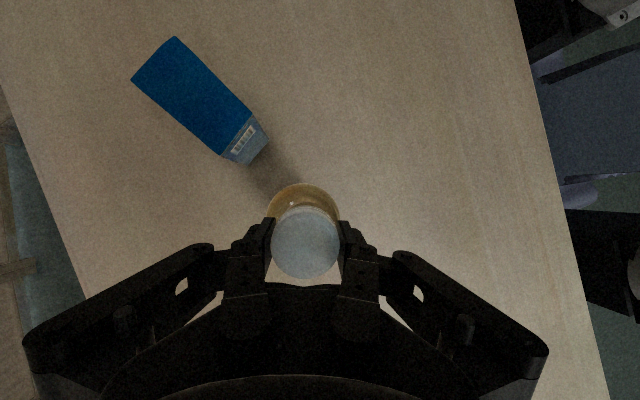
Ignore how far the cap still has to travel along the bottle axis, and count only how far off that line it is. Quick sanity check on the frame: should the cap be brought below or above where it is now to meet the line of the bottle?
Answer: Above
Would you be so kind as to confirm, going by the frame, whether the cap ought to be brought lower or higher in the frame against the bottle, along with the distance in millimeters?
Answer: Higher, 4.4 mm
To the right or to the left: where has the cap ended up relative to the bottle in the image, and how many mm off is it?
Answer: To the left, 1.4 mm
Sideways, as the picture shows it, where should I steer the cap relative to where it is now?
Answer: Further right
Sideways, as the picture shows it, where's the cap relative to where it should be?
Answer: Too far left
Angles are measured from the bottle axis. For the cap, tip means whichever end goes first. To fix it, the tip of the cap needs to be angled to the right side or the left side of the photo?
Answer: It needs to be angled to the left side.
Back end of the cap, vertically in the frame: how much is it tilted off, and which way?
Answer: 7.0°, down
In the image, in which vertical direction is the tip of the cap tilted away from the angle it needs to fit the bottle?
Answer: Up
